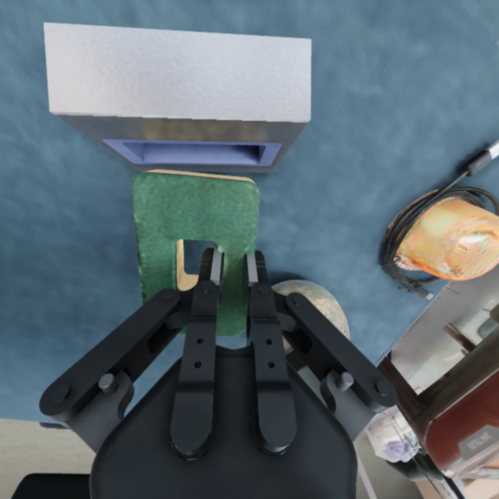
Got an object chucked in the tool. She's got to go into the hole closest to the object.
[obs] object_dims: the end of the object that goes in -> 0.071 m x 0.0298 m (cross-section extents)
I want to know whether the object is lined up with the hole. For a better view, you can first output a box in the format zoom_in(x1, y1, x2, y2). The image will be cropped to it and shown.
zoom_in(50, 110, 290, 350)
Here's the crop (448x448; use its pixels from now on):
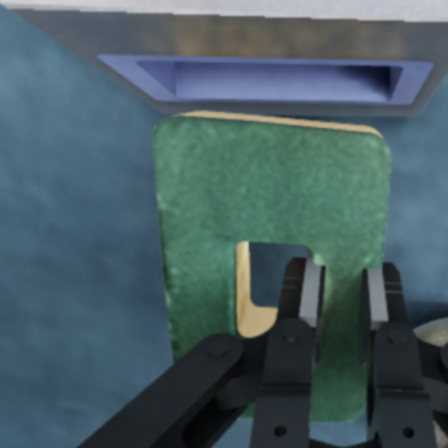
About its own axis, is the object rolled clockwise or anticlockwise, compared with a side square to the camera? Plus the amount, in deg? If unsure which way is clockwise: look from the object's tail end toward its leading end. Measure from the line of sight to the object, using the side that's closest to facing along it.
anticlockwise, 6.7°
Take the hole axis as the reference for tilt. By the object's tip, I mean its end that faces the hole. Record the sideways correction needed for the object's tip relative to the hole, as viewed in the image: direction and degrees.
Left, 2.4°
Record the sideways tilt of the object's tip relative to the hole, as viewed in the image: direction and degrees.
Right, 2.4°
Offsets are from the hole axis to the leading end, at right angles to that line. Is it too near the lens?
No
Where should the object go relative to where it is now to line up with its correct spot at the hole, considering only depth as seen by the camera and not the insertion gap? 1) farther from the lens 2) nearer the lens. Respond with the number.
2
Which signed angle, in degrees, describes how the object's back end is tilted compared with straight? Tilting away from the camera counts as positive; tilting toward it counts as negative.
+18.3°
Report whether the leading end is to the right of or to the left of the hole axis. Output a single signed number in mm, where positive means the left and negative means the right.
-0.4
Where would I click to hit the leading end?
(281, 120)
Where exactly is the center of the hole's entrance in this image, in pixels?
(279, 83)
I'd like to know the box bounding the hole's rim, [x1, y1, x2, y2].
[131, 60, 404, 101]
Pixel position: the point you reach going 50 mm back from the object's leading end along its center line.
(279, 264)
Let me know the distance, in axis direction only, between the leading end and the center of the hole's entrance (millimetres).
10.4 mm
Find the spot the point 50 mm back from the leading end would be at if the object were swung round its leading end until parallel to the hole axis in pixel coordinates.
(285, 275)
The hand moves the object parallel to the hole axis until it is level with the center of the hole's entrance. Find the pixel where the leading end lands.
(281, 87)
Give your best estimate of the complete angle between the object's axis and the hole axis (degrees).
18.5°
